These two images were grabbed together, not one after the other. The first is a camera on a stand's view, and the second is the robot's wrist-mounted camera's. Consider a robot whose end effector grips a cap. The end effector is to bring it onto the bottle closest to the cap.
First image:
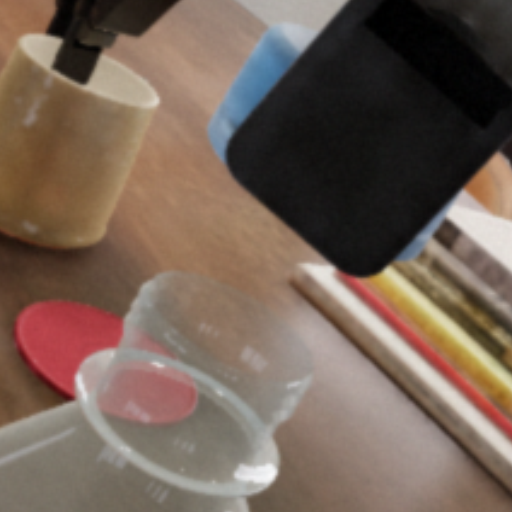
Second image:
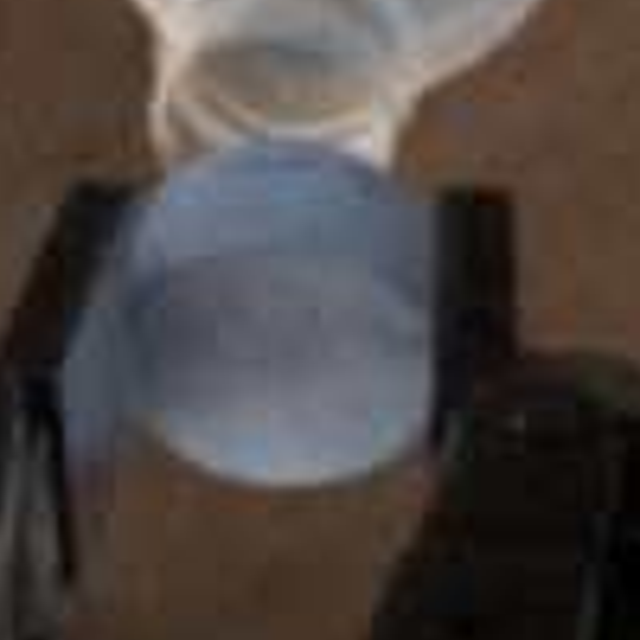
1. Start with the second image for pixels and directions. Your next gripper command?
Tilt the cap's tail end 2° farther from the camera, pivoting on its leading end. Move the cap 0.0046 m left and 0.0014 m farther from the camera. Then guide it straight on.
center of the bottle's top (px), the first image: [230, 327]
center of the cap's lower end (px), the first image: [314, 188]
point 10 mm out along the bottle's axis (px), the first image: [265, 267]
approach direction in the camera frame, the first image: [-0.49, 0.76, 0.44]
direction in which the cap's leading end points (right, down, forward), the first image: [-0.51, 0.72, 0.46]
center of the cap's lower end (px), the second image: [289, 269]
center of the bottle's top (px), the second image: [271, 134]
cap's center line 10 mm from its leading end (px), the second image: [281, 333]
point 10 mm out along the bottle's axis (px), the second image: [259, 187]
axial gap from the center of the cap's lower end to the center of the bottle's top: 0.0240 m
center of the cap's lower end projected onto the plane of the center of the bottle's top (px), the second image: [314, 133]
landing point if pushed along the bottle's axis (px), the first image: [225, 340]
